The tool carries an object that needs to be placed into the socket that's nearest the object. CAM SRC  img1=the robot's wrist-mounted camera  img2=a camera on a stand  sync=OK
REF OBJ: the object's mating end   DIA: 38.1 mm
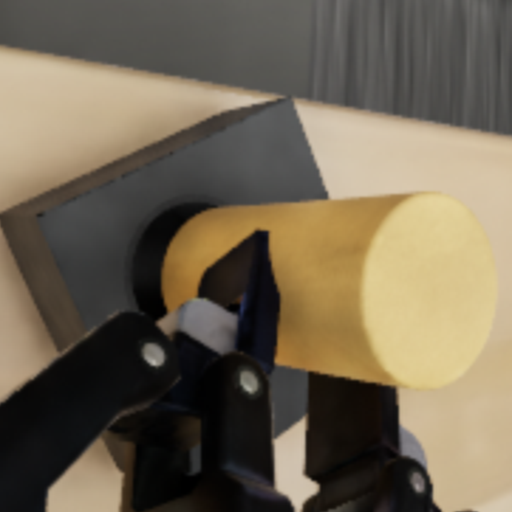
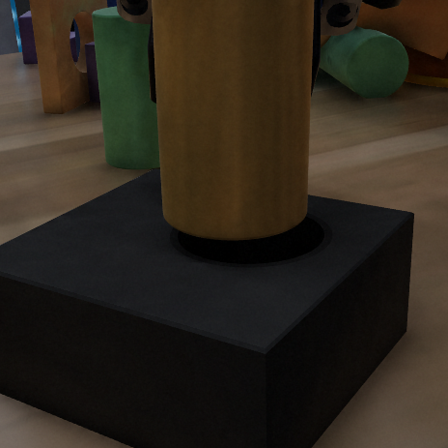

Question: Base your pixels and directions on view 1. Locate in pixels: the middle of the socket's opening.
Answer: (197, 273)
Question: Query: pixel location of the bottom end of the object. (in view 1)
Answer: (223, 278)
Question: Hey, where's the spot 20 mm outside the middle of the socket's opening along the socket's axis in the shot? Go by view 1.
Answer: (238, 278)
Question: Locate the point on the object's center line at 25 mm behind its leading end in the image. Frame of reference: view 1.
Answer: (281, 283)
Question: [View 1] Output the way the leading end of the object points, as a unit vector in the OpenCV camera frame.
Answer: [-0.57, 0.16, 0.80]
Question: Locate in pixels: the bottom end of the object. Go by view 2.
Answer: (234, 212)
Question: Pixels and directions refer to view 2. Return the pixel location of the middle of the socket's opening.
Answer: (250, 233)
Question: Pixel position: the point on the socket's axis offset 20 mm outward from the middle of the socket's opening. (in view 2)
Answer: (249, 162)
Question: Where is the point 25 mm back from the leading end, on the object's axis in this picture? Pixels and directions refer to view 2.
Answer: (233, 120)
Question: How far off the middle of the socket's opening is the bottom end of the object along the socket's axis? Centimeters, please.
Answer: 0.66 cm
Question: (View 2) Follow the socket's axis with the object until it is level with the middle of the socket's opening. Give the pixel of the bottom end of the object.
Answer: (235, 235)
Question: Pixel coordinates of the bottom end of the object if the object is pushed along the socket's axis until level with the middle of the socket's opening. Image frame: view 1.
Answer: (210, 276)
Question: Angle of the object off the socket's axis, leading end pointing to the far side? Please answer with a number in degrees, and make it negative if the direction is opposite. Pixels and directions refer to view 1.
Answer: 0
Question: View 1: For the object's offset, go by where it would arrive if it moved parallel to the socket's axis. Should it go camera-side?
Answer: Yes.
